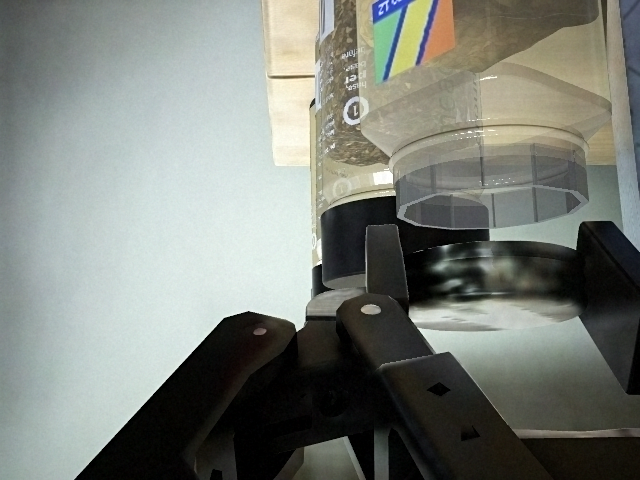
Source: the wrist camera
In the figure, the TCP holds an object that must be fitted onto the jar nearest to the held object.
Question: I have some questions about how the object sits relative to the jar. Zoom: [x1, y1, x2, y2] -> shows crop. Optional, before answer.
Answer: [250, 0, 640, 390]
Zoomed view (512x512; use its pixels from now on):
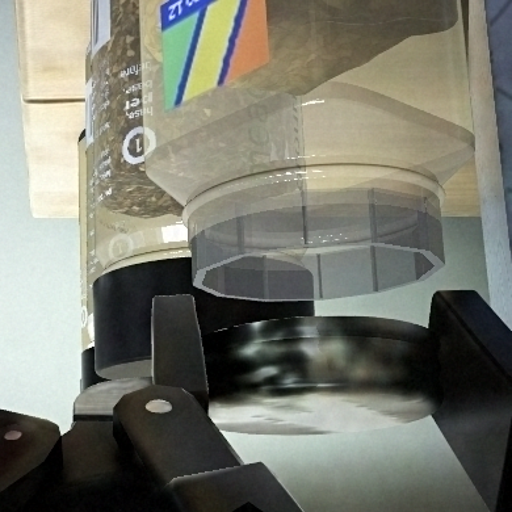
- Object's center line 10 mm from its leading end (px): [311, 406]

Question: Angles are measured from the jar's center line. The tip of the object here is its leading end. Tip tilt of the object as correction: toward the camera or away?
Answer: As correction, the tip should be tilted 5° toward the camera.

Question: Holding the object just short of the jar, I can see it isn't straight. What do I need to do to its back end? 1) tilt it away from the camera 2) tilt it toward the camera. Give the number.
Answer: 1
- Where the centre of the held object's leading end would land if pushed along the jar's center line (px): [304, 303]
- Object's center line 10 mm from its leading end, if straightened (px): [310, 407]
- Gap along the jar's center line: 8.5 mm
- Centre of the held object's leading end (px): [307, 350]
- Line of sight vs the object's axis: 76°

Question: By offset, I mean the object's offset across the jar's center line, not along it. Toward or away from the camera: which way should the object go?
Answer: Toward the camera

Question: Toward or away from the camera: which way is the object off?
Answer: Away from the camera
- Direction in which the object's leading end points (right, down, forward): [0.00, -0.96, 0.28]
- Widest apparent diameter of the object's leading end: 258 px
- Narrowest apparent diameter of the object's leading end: 62 px
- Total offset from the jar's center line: 20.9 mm
